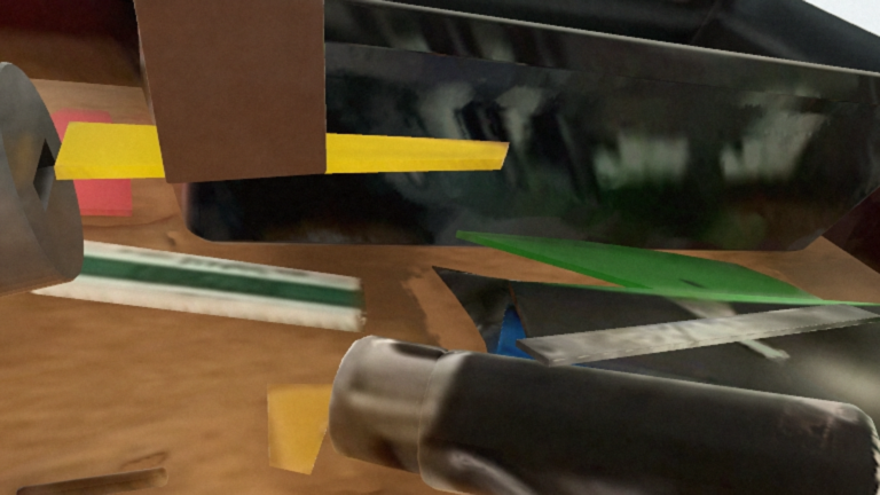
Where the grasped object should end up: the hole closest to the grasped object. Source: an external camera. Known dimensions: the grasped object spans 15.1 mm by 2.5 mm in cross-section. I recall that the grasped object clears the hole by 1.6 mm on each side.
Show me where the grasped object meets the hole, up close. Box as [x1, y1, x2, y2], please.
[0, 60, 200, 260]
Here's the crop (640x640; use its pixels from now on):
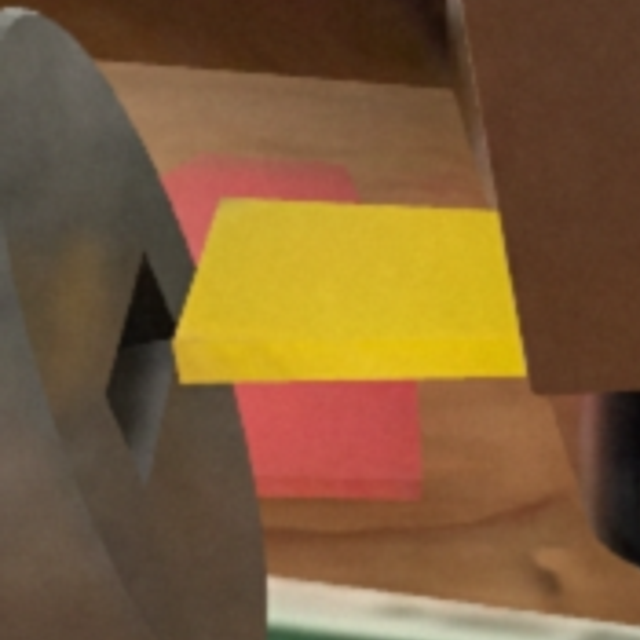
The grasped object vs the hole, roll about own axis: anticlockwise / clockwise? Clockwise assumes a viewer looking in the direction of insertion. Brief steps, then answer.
Across its leading end, its midline runs from (196,267) to (203,305)
Matched to the hole, that would run from (197,266) to (203,307)
So it's rolled about 7° anticlockwise
Final answer: Anticlockwise
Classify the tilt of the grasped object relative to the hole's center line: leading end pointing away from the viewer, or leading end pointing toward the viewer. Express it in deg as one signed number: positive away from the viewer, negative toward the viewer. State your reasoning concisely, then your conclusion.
If it were straight, the grasped object would be seen about 78° from end-on
It's seen about 78° from end-on
Its back end leans 78 - 78 = 0°
Final answer: 0
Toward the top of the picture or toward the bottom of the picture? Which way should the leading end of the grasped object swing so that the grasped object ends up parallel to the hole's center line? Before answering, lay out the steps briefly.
Leading end at (200,286)
10 mm back along its center line: (392,289)
If it were straight, that would be at (386,250)
The difference has a component of 40.2 px toward the bottom of the picture
At about 18.13 px/mm, that's 40.2 / 18.13 = 2.2 mm
Its back end leans asin(2.2 / 10) = 13° that way, so its leading end points toward the top of the picture
Final answer: Down
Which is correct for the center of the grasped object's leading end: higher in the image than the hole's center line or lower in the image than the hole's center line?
Higher
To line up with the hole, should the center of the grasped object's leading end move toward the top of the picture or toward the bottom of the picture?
Down
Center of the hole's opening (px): (145,364)
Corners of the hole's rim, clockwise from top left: (144,249), (180,336), (146,488), (104,395)
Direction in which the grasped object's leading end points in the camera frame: [-0.97, 0.02, -0.25]
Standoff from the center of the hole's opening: 4.3 mm
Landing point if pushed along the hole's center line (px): (119,302)
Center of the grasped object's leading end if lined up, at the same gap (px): (224,348)
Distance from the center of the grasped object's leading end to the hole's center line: 3.9 mm
